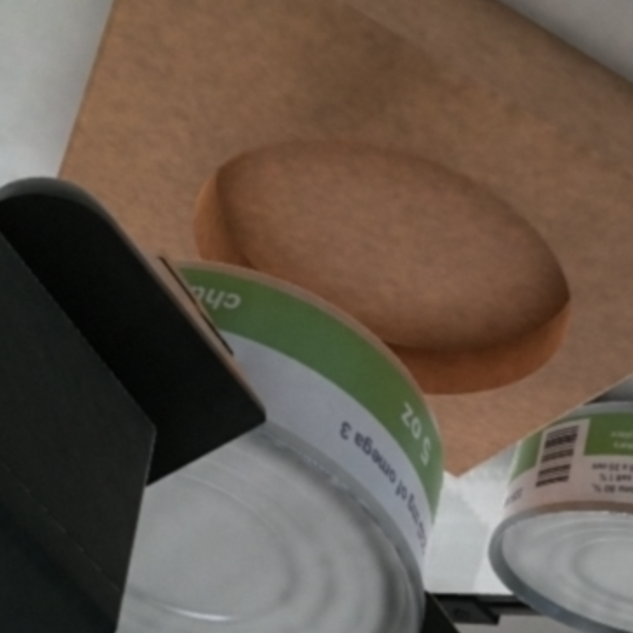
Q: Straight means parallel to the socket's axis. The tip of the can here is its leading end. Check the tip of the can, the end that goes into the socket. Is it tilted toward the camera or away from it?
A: Away from it

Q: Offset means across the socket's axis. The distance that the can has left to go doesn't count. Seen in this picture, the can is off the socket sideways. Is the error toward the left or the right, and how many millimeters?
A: Toward the left, 16.0 mm

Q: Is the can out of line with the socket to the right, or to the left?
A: left

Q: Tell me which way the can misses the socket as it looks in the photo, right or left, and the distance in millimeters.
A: Left, 16.0 millimeters
